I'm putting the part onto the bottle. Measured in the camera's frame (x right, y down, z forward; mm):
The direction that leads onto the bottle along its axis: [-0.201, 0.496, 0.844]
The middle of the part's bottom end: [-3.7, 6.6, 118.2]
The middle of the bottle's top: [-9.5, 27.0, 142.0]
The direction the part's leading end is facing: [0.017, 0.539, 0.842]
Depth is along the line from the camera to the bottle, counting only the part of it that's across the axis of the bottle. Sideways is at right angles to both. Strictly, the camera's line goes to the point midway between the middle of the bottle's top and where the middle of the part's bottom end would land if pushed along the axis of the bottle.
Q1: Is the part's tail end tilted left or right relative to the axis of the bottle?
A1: left

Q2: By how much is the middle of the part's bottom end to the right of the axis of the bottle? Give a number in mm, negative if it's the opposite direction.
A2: -2.4

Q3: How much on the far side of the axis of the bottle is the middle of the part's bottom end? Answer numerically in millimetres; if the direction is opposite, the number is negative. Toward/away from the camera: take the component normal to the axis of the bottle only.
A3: 5.1
